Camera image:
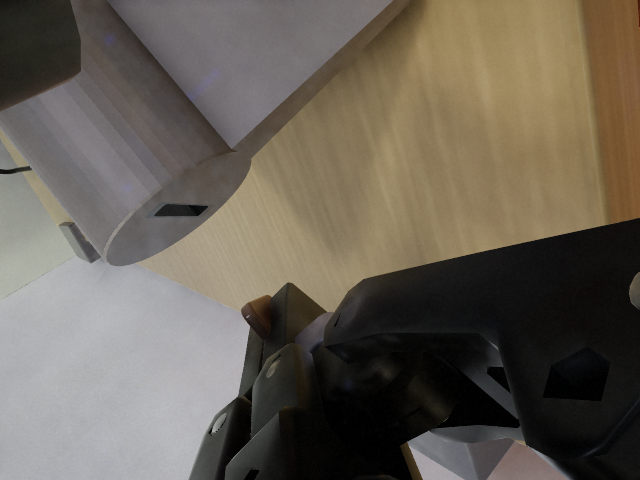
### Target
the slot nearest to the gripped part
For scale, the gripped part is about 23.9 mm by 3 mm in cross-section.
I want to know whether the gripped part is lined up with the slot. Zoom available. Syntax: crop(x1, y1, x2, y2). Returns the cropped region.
crop(110, 140, 340, 370)
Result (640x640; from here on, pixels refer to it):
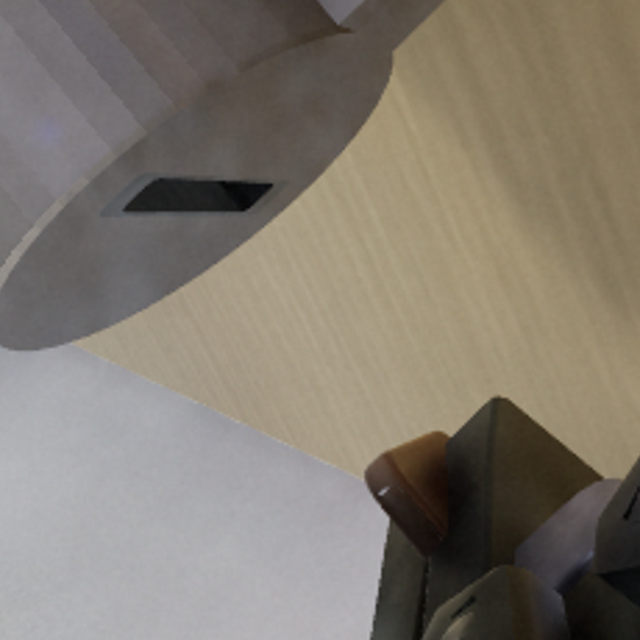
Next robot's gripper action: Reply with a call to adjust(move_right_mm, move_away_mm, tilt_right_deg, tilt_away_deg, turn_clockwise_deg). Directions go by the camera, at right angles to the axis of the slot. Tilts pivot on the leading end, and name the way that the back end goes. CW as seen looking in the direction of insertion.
adjust(0.5, 5.1, -1, 0, -4)
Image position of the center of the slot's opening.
[204, 196]
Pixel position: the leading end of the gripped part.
[401, 447]
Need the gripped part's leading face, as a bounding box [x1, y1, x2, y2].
[356, 426, 439, 471]
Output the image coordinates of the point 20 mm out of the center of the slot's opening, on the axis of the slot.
[341, 364]
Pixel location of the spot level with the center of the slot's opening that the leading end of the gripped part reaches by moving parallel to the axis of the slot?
[188, 186]
